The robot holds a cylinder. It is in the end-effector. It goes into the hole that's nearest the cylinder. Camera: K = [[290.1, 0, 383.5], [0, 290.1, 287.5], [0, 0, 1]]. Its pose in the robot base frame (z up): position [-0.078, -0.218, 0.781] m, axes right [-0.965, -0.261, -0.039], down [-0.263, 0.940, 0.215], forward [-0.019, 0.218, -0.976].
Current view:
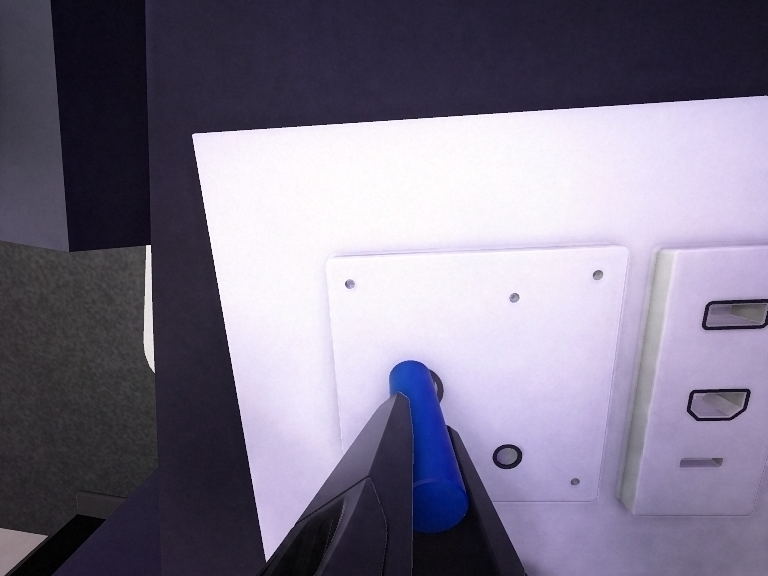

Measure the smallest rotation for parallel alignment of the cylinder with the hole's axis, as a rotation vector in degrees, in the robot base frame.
[3, 4, 0]
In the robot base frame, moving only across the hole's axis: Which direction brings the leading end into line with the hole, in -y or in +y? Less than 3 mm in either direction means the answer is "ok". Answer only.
+y
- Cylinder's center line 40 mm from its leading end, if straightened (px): [417, 461]
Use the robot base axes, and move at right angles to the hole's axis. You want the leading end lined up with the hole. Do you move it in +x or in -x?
-x
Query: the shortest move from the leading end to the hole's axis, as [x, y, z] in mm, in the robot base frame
[-5.2, 7.6, 0.0]
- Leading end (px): [409, 378]
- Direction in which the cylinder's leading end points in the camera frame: [-0.02, -0.29, 0.96]
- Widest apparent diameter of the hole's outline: 42 px
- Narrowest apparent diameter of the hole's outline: 38 px
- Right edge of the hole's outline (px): [437, 389]
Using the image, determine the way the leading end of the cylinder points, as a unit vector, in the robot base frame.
[0.07, -0.06, -1.00]
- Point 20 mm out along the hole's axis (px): [420, 424]
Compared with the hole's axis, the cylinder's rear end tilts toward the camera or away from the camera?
Away
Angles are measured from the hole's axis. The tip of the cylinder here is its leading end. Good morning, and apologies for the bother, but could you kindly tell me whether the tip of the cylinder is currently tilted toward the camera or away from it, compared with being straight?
Toward
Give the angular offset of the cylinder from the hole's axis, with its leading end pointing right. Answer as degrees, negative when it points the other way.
-3
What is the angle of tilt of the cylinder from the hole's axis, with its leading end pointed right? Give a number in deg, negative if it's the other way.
-3
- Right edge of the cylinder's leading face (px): [430, 375]
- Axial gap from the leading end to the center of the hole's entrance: 5 mm
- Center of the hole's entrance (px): [416, 391]
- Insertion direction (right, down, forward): [0.04, -0.22, 0.98]
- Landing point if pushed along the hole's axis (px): [409, 371]
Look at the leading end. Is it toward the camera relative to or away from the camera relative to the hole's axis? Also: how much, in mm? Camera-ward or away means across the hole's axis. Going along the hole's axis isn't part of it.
Toward, 9 mm
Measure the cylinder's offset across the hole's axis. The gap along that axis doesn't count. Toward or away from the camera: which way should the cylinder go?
Away from the camera
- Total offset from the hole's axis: 9 mm
